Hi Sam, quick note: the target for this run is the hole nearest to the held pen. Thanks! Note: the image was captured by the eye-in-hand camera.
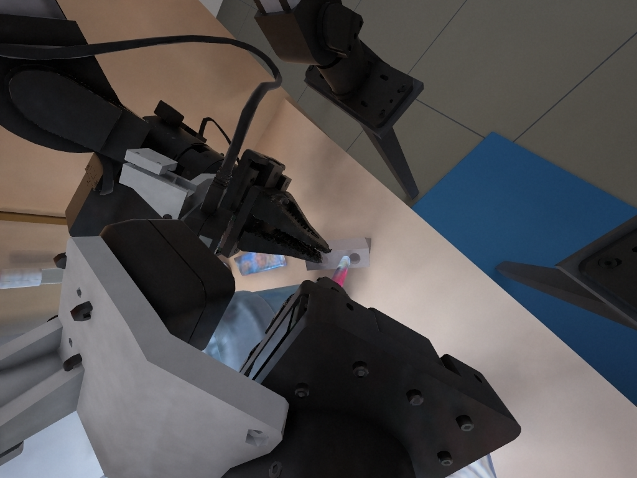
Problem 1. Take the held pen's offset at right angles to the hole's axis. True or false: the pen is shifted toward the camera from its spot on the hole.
True
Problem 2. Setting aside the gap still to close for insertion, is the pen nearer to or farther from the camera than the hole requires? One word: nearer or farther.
nearer
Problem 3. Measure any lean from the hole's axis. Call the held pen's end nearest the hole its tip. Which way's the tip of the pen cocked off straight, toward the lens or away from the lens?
Away
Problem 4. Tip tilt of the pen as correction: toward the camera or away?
As correction, the tip should be tilted 7° toward the camera.
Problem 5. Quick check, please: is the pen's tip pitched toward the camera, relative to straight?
No
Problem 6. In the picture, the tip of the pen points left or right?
right
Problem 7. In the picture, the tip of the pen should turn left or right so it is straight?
left
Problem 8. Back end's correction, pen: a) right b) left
a
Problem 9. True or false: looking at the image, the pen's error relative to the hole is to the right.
False
